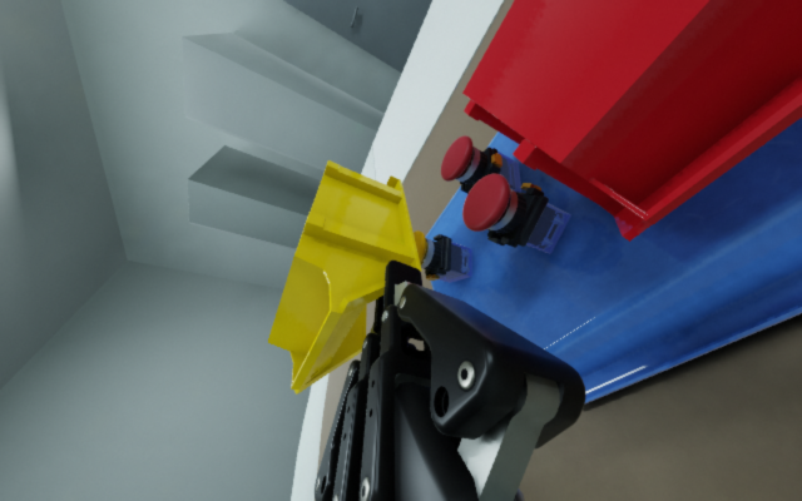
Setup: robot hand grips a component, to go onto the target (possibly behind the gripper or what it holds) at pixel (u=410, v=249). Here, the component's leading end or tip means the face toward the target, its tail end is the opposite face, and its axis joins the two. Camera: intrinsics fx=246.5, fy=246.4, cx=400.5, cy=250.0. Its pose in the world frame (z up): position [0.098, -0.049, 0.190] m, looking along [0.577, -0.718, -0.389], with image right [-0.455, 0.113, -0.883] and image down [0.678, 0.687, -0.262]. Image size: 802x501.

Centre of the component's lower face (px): (383,257)
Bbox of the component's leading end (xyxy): [361, 180, 422, 353]
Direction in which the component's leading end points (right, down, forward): [0.89, 0.29, 0.36]
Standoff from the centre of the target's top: 0.020 m
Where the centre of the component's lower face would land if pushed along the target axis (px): (401,262)
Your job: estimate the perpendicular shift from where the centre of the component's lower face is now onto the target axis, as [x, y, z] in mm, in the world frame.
[-19.6, -0.6, 0.0]
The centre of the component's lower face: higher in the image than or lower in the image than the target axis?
Lower
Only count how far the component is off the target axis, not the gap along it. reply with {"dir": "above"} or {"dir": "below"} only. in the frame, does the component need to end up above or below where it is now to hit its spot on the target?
{"dir": "above"}
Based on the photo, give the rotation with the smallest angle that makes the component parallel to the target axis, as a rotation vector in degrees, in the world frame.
[-3, 0, 0]
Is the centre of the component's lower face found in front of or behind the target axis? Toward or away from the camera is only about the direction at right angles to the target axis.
Behind
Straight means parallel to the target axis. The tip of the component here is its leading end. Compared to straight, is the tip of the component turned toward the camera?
Yes
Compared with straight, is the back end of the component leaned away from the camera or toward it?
Away from the camera
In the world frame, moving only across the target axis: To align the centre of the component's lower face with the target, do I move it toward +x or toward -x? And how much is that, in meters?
0.020 m -x
